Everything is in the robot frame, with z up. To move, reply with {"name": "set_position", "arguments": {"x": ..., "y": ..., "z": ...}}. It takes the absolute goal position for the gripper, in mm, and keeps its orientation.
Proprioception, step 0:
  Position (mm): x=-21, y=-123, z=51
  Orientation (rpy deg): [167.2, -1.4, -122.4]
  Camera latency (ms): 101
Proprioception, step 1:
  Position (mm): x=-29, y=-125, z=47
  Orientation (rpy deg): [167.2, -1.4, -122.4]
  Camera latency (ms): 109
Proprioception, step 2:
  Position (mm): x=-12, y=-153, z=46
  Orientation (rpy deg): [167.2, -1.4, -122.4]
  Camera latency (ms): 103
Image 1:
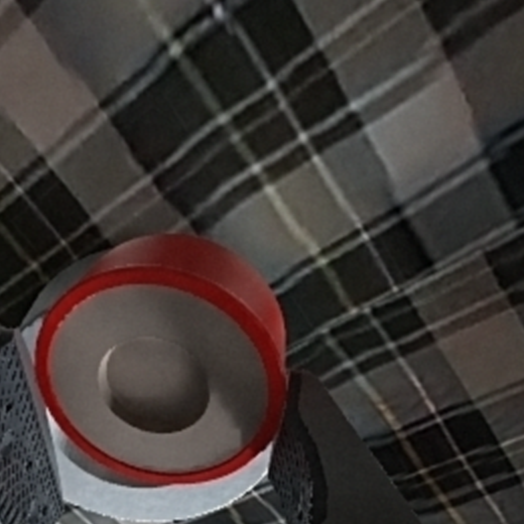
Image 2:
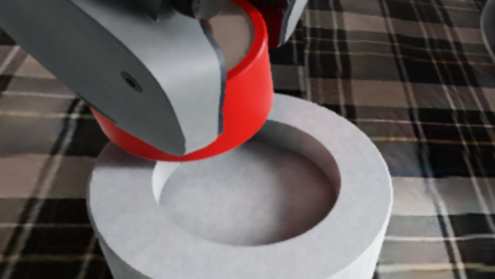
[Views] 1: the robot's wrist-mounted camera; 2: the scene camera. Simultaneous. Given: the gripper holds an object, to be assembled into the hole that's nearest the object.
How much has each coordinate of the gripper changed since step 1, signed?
x=17, y=-28, z=-1
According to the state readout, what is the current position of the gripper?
x=-12, y=-153, z=46
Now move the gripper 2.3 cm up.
{"name": "set_position", "arguments": {"x": -12, "y": -153, "z": 69}}
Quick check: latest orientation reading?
[167.2, -1.4, -122.4]
